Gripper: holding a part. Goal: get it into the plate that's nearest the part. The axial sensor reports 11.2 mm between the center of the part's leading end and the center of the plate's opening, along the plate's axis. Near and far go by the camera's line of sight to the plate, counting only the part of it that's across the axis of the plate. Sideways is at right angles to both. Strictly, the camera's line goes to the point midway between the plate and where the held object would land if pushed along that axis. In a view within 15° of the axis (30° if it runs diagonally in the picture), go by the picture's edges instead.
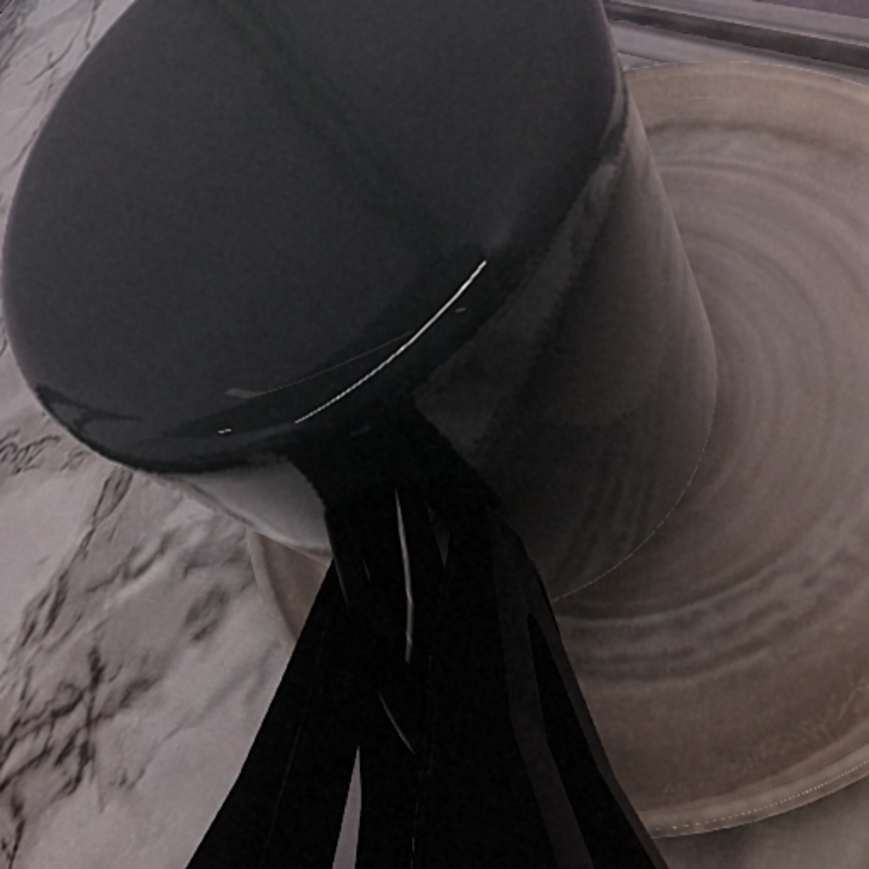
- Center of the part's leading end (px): x=487, y=394
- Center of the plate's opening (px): x=581, y=379
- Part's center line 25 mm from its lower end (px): x=442, y=345
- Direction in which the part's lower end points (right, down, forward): [0.40, 0.34, 0.85]
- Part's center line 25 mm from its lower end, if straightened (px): x=440, y=338
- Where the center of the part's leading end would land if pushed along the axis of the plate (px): x=505, y=415

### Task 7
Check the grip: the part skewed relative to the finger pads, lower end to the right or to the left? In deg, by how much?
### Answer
Left, 1°

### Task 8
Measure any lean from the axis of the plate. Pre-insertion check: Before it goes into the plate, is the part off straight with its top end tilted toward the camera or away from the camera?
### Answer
Its top end is tilted 4° toward the camera.

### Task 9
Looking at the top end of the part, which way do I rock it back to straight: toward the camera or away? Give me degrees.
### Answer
Away from the camera, 4°
